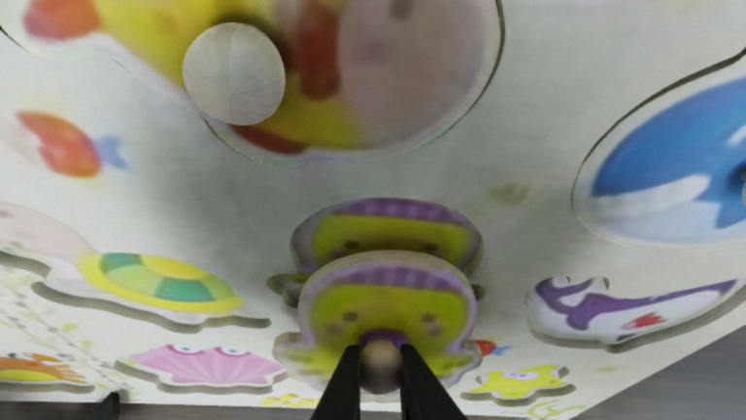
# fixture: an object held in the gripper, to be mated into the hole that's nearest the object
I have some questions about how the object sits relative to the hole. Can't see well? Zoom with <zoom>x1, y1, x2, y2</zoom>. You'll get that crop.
<zoom>200, 10, 610, 420</zoom>
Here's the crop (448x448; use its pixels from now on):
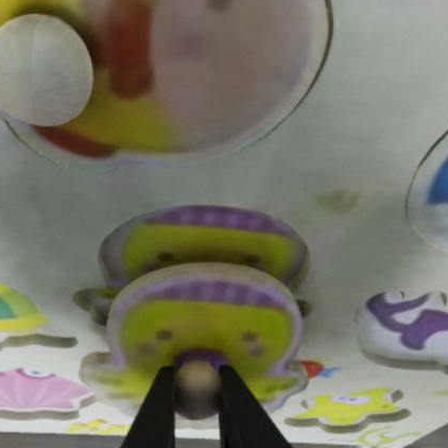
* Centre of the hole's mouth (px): (198, 291)
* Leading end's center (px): (198, 353)
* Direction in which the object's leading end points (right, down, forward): [-0.03, -0.57, 0.82]
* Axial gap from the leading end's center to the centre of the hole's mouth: 9 mm
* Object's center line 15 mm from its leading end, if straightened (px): (201, 414)
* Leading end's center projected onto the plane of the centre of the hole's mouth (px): (197, 319)
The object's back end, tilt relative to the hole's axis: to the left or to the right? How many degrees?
Right, 1°
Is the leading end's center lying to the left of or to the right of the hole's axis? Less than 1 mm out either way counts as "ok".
ok
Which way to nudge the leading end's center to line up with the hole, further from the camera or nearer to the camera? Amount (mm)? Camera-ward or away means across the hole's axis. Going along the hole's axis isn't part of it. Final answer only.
Nearer, 14 mm
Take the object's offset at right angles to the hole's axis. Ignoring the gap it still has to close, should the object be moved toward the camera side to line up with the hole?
Yes
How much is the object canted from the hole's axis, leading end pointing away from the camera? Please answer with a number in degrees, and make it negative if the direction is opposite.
13
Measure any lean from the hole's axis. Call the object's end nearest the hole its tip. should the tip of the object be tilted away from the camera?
no
